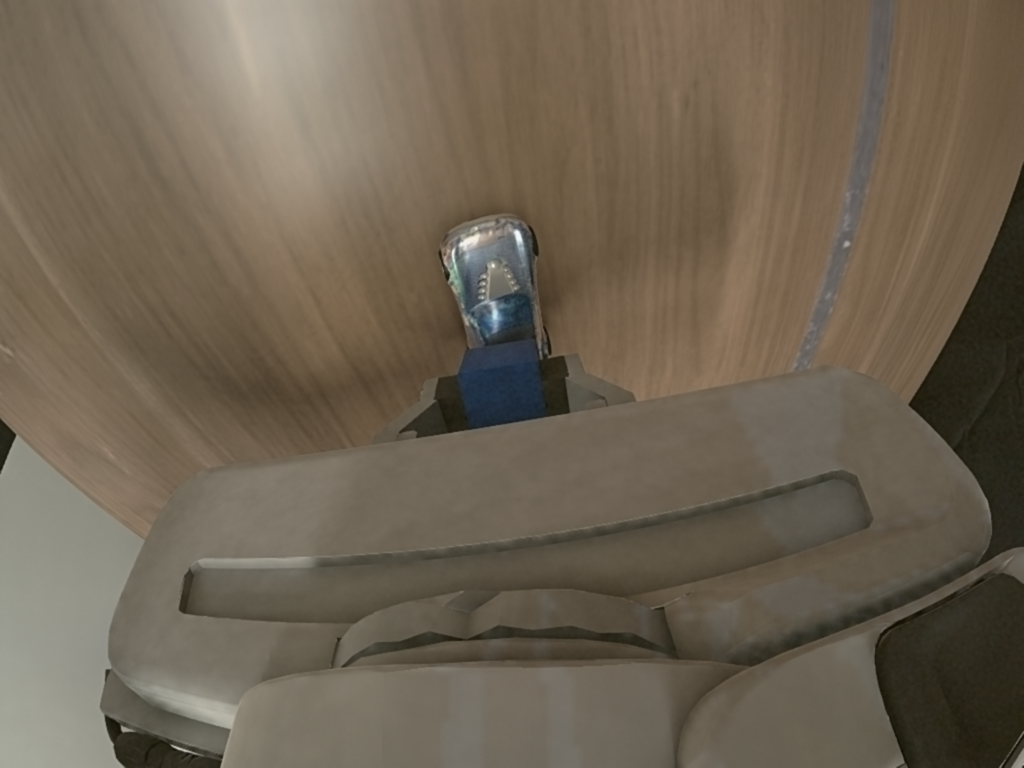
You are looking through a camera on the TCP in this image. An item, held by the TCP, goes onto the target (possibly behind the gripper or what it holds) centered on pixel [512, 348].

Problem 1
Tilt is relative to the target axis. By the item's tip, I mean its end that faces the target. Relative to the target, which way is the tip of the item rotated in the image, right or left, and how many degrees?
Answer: Right, 7 degrees
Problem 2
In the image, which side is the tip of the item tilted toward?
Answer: Right
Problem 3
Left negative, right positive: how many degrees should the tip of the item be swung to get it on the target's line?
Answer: -7°
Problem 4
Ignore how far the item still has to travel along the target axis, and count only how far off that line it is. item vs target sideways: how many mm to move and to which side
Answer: 6.1 mm, right
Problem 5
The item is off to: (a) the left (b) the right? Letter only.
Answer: a
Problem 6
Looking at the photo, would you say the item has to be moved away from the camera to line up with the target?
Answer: No
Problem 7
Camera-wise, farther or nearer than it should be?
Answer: Farther
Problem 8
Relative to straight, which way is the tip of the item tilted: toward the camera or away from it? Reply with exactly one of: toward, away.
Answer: away
